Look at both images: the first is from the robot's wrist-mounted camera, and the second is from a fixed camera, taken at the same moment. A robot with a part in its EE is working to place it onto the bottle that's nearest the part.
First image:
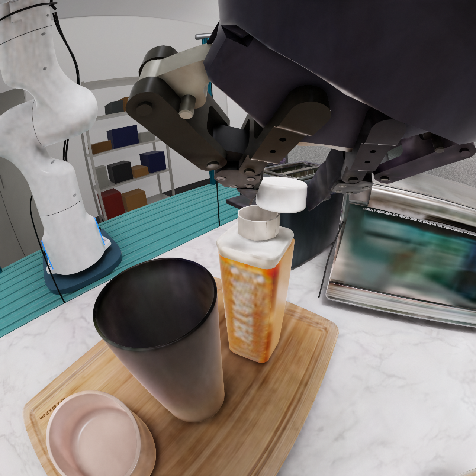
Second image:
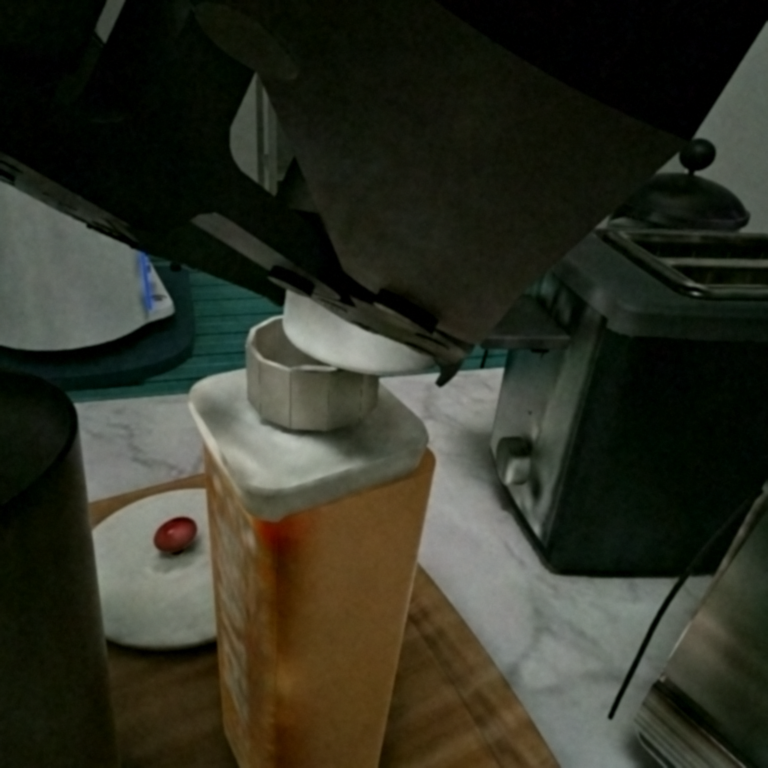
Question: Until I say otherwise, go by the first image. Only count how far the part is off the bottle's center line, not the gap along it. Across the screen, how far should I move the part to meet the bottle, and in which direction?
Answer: 18.7 mm to the left

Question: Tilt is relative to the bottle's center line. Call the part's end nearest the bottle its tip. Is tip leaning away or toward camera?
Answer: toward

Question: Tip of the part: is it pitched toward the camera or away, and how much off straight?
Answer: Toward, 4.4°

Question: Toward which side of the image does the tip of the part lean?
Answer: Left

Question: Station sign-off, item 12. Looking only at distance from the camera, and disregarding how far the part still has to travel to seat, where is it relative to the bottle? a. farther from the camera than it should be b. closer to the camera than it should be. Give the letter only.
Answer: b

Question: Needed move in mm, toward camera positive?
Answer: -1.4 mm
